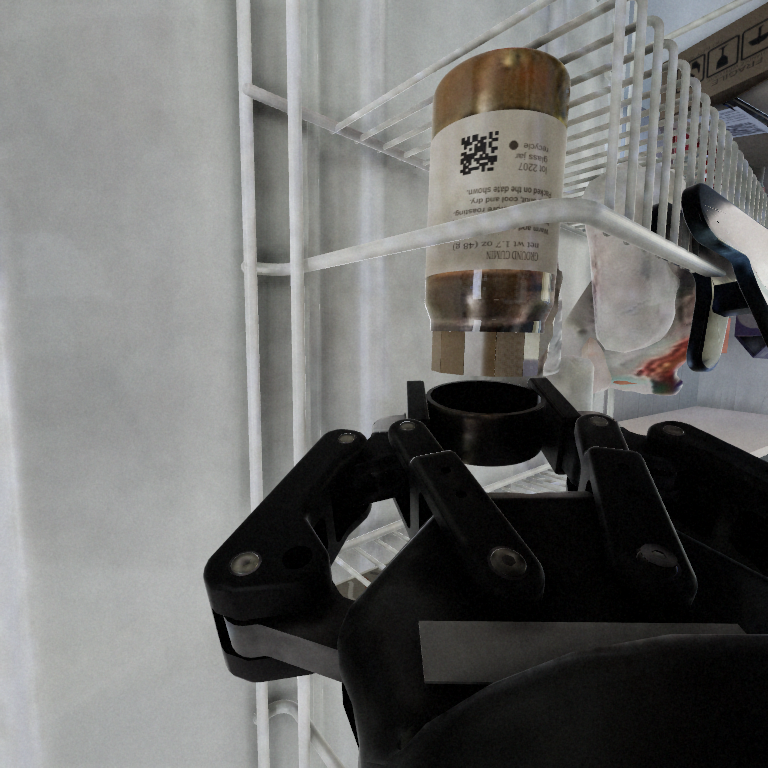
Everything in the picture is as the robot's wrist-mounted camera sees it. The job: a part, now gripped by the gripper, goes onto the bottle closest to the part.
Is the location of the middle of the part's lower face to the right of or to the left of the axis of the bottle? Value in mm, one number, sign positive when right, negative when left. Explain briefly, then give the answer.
Leading end at (483, 395), bottle at (483, 371)
Gap along the axis ≈ 8.8 mm
Pushed straight on, it lands at (485, 371)
Its miss has a component of 1.5 px right
Scale that way ≈ 2.75 px/mm
Offset = 1.5 / 2.75 = 0.5 mm
=> +0.5
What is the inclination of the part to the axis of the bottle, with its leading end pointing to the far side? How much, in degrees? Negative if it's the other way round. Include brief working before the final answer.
Leading end at (483, 395)
10 mm back along its center line: (482, 420)
If it were straight, that would be at (482, 421)
The difference has a component of 0.9 px to the far side
At about 0.51 px/mm, that's 0.9 / 0.51 = 1.8 mm
Its back end leans asin(1.8 / 10) = 10° that way, so its leading end points to the near side
=> -10
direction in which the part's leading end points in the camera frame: [-0.03, -0.96, -0.27]
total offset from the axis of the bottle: 0.5 mm
